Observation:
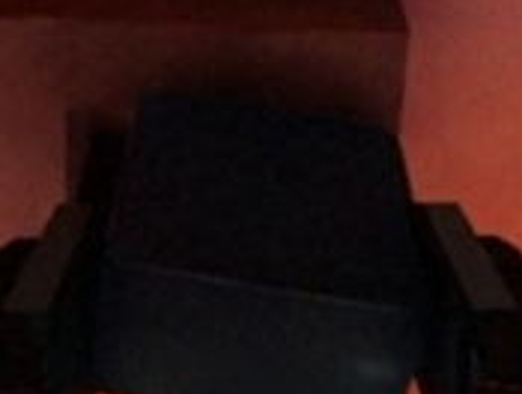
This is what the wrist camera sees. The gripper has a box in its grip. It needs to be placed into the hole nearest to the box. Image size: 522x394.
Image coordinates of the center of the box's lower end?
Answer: [257, 164]
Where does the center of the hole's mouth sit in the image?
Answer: [195, 175]
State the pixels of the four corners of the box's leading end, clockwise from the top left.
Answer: [144, 83], [393, 125], [361, 238], [123, 202]
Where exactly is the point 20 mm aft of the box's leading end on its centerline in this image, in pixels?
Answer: [257, 241]
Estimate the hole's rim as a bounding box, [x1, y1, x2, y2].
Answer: [63, 106, 330, 239]
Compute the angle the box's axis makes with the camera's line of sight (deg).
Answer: 33
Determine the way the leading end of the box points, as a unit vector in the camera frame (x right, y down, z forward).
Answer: [-0.03, -0.39, 0.92]
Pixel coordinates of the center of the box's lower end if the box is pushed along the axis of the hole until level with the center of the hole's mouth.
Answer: [257, 156]
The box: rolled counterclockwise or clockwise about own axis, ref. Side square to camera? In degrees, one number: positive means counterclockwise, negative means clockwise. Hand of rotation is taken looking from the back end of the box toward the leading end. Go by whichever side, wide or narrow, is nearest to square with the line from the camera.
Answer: -11
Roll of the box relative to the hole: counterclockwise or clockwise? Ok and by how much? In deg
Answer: 8° clockwise
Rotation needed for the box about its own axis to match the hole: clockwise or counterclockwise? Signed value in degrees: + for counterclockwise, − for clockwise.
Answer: 8
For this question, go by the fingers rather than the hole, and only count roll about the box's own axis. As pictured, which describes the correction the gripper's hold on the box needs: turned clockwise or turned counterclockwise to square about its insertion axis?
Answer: It needs to be turned counterclockwise.
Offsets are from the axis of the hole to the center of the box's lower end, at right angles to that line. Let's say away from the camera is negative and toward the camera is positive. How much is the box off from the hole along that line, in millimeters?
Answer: +4.5 mm
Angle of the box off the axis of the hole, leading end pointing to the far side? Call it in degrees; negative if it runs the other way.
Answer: -1
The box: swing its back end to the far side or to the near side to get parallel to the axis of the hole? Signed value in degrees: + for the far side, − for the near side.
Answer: -1
